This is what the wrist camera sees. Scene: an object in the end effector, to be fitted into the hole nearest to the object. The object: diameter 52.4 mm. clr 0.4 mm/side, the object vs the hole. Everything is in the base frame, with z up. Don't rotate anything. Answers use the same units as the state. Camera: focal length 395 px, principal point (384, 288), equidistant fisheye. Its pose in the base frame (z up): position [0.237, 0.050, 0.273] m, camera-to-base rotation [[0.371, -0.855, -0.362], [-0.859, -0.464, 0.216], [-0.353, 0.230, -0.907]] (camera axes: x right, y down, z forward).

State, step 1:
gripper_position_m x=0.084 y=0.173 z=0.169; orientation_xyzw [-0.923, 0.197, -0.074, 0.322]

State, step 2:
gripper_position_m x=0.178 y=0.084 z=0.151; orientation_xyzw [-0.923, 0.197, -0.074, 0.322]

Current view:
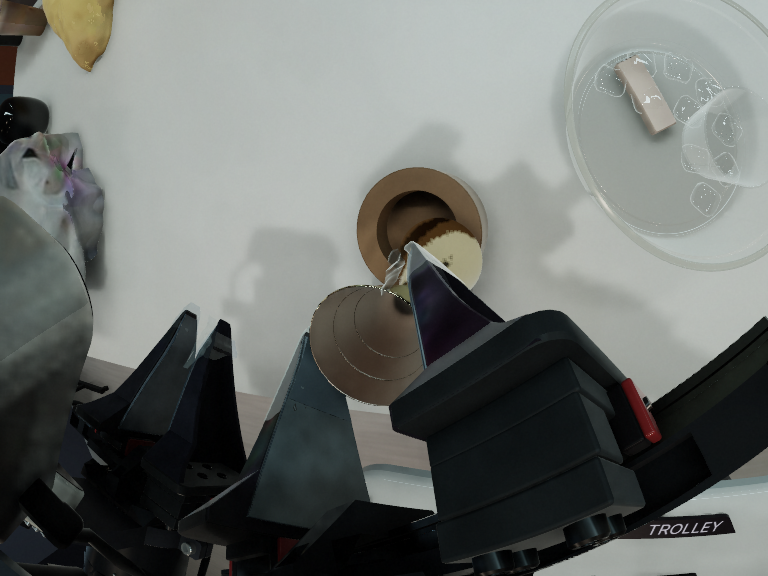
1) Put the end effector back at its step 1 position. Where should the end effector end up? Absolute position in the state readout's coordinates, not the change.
x=0.084 y=0.173 z=0.169
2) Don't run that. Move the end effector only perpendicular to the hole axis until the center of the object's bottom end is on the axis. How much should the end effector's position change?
x=0.008 y=0.021 z=0.000
